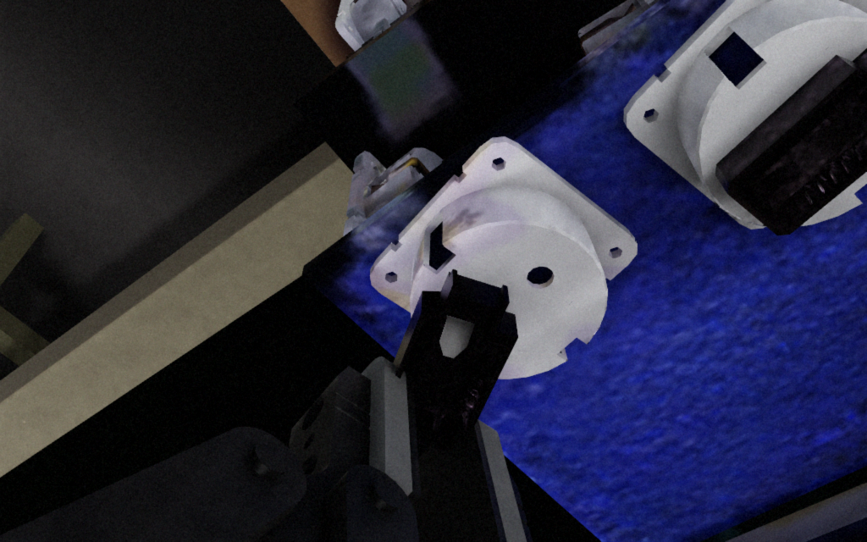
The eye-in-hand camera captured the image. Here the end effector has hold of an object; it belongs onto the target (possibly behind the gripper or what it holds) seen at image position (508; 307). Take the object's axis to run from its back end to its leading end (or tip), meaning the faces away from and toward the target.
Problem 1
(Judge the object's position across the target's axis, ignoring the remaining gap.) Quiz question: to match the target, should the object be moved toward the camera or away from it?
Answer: Away from it
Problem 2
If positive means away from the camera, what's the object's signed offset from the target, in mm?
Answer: -4.4 mm
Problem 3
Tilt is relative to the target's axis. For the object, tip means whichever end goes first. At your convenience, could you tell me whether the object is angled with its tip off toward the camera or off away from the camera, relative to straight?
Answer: Away
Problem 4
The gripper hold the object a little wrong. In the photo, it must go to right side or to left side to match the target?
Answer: Right side
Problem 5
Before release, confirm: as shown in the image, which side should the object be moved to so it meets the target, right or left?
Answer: Right
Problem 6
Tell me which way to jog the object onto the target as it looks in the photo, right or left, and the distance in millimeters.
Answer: Right, 13.1 millimeters
